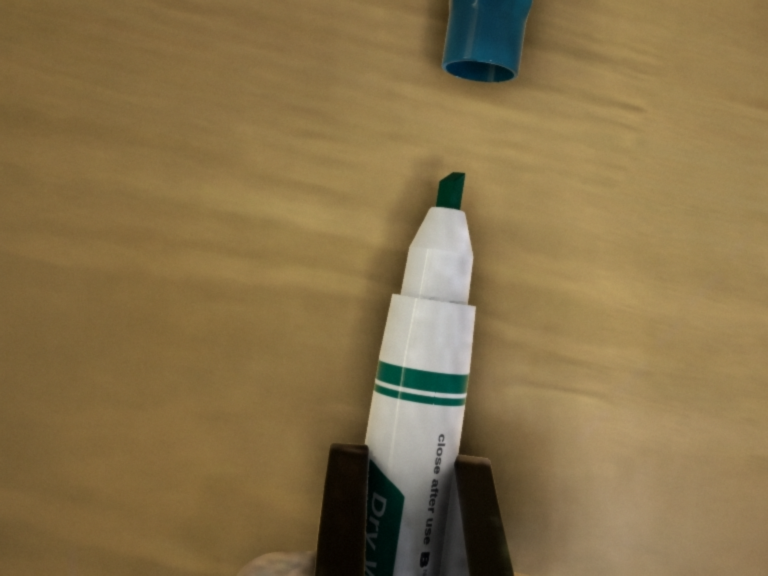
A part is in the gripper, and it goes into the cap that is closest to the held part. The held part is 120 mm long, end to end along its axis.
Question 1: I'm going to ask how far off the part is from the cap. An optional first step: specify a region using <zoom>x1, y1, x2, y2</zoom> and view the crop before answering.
<zoom>240, 0, 630, 390</zoom>
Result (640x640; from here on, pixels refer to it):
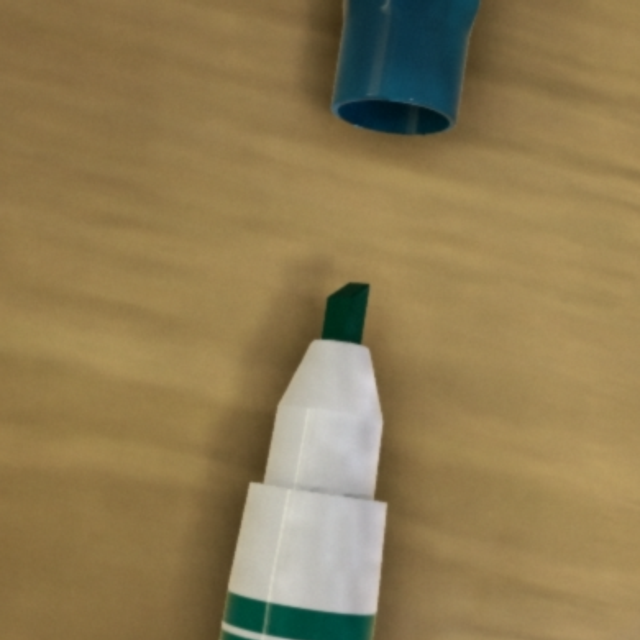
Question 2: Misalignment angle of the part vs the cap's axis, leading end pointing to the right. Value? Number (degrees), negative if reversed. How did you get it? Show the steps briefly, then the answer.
Leading end at [354, 280]
30 mm back along its center line: [314, 540]
If it were straight, that would be at [316, 540]
The difference has a component of 1.5 px to the left
At about 8.78 px/mm, that's 1.5 / 8.78 = 0.2 mm
Its rear end leans asin(0.2 / 30) = 0° that way
=> 0
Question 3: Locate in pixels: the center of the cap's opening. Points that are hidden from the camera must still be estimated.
[393, 117]
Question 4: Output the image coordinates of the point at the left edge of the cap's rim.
[337, 110]
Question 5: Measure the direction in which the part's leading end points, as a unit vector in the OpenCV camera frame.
[0.15, -0.99, 0.00]
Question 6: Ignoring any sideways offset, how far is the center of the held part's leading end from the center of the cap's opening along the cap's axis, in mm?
19.5 mm
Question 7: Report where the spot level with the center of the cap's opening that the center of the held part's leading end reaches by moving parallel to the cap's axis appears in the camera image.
[379, 110]
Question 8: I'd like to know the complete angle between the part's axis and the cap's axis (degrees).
1
